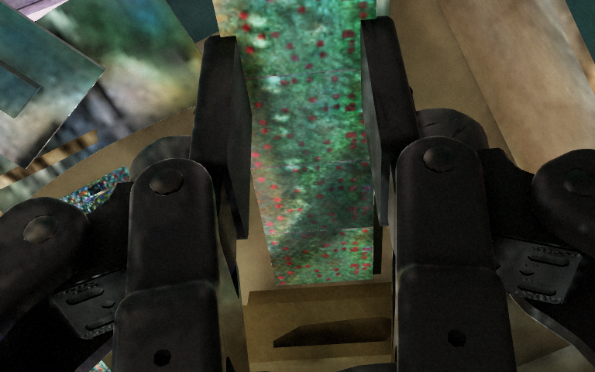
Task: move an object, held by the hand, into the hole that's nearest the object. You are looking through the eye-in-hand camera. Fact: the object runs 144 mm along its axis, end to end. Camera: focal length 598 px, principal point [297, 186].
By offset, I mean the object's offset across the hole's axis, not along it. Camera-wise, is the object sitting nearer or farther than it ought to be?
farther
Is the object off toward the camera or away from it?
away
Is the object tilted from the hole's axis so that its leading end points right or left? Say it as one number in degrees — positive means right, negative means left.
0
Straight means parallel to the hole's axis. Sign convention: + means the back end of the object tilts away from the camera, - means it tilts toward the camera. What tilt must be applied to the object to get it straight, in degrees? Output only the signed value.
-3
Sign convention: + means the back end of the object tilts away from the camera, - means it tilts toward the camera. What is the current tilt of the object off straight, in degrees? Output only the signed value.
+3
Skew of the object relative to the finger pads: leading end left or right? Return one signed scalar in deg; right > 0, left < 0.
0
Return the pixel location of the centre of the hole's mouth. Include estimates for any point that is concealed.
[333, 331]
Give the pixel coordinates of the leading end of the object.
[328, 277]
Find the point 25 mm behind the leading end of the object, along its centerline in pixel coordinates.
[324, 231]
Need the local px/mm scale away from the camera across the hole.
3.1
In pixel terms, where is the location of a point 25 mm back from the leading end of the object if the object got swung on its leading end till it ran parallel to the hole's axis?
[325, 235]
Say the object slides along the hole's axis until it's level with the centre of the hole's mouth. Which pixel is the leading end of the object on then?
[328, 281]
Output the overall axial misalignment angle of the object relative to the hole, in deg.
3
